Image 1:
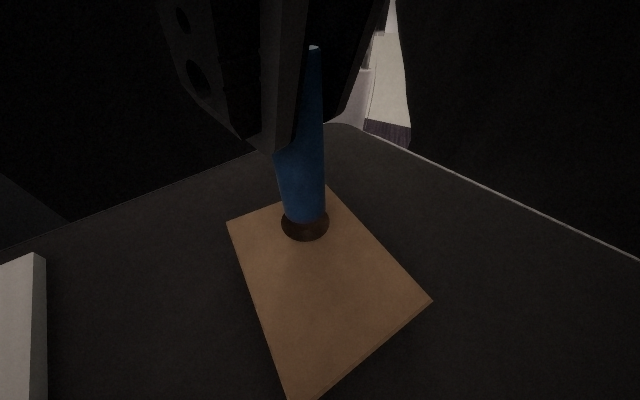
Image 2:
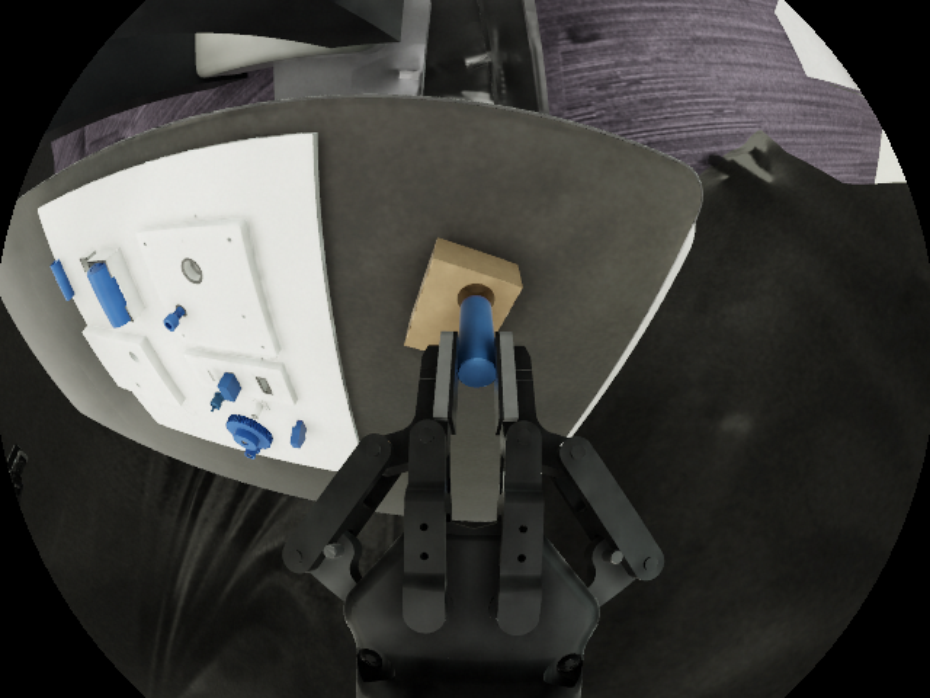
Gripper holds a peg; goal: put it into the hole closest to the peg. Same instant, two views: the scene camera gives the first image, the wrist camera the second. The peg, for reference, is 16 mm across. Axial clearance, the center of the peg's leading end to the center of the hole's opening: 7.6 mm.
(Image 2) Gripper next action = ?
Swing the peg's tail end 5.8° away from the camera, pivoting on its leading end. Then push it straight in.
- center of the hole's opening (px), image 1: (305, 220)
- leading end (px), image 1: (305, 209)
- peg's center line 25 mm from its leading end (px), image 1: (297, 150)
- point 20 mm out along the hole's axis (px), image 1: (304, 184)
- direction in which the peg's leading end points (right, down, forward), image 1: [0.04, 0.74, 0.67]
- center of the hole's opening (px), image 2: (475, 299)
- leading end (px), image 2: (475, 308)
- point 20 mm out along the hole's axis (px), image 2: (476, 323)
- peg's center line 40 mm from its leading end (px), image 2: (476, 358)
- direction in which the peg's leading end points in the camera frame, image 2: [0.02, -0.62, 0.78]
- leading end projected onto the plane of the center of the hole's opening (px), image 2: (475, 299)
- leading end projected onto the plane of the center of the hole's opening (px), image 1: (305, 221)
